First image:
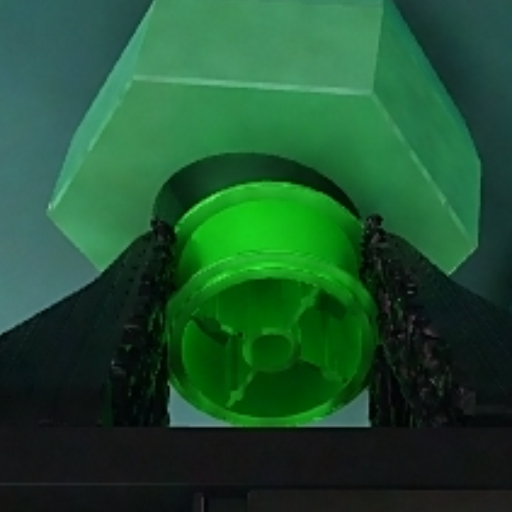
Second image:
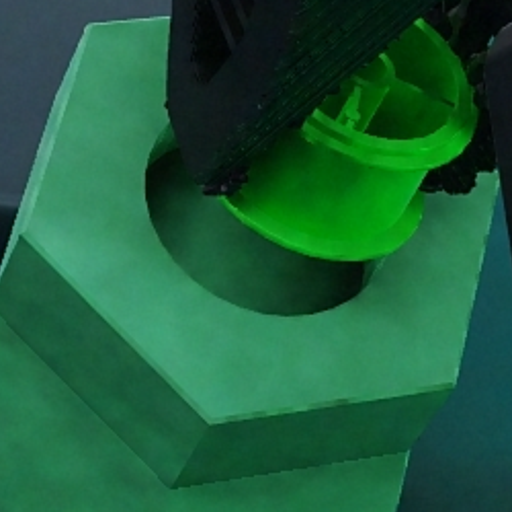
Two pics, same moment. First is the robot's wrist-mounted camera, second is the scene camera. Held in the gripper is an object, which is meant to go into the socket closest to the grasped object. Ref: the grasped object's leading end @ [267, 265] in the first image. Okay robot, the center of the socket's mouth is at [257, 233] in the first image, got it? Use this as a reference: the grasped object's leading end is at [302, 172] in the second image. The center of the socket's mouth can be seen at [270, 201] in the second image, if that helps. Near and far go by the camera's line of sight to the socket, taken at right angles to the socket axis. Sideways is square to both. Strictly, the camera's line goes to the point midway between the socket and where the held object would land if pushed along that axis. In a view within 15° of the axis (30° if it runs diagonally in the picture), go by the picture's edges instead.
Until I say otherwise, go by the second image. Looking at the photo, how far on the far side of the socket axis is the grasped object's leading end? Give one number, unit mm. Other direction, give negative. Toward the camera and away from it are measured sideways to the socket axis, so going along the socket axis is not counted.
+1.8
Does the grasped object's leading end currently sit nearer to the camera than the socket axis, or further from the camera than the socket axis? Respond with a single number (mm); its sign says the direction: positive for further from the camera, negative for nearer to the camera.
+1.8
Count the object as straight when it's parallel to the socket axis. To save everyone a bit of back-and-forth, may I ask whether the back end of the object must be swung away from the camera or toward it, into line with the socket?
Toward
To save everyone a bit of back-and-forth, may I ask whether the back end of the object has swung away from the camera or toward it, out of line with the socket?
Away
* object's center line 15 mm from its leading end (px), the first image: [270, 322]
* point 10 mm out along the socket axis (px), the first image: [249, 276]
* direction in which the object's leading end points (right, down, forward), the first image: [-0.04, -0.60, 0.80]
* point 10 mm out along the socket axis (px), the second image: [290, 164]
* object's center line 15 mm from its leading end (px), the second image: [345, 98]
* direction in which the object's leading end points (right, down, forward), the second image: [-0.39, 0.66, 0.64]
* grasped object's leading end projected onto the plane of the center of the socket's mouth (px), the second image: [287, 199]
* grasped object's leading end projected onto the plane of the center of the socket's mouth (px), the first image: [273, 234]
